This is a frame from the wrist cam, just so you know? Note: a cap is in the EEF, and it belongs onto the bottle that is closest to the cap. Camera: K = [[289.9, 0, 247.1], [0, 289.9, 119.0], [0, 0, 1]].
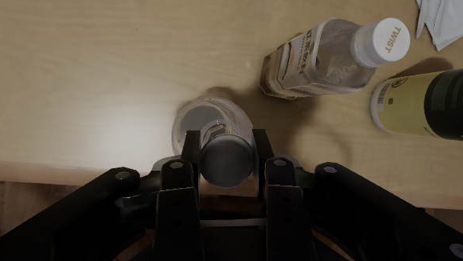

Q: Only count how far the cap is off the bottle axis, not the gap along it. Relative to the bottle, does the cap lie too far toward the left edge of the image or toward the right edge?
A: It lies too far toward the left edge.
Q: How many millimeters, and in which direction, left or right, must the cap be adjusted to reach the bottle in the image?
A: 2 mm, right
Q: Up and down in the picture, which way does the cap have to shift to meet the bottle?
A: Up
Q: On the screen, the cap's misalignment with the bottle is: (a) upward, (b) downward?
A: (b) downward
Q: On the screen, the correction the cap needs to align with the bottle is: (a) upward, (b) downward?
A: (a) upward
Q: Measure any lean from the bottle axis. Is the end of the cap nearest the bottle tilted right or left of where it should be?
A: right
